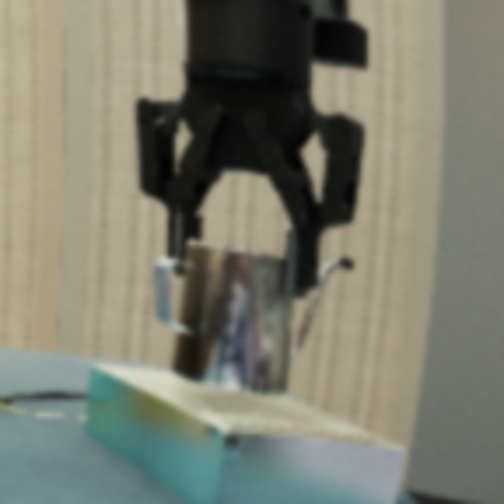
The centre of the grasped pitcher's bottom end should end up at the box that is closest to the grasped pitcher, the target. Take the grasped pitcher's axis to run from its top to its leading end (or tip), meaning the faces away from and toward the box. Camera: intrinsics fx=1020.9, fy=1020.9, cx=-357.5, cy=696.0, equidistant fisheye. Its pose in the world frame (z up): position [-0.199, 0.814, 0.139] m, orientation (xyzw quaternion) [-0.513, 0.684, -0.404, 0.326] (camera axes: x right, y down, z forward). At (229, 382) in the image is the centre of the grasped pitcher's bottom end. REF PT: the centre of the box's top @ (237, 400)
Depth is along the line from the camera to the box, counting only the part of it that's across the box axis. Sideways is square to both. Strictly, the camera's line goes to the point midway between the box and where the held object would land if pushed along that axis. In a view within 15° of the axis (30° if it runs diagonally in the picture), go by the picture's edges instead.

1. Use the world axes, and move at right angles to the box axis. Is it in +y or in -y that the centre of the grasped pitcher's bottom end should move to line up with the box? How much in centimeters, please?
Hard to tell from this view: somewhere between 1.70 cm -y and 0.40 cm -y. I'd look again from closer, or from another side.
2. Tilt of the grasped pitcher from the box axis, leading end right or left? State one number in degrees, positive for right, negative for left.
-1
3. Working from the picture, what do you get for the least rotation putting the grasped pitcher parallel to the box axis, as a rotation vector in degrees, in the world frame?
[0, 1, 0]
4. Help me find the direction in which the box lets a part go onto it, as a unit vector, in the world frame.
[0.00, 0.00, -1.00]
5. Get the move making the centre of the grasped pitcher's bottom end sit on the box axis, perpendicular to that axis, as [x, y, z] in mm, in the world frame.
[-3.0, -6.1, 0.0]
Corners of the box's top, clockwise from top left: (90, 364), (245, 378), (407, 450), (226, 431)
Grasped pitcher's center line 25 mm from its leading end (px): (233, 340)
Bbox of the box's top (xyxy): [90, 364, 407, 450]
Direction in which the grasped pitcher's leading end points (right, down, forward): [0.03, 0.88, 0.47]
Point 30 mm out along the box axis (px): (243, 350)
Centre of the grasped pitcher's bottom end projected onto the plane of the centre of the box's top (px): (227, 398)
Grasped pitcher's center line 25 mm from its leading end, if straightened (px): (233, 340)
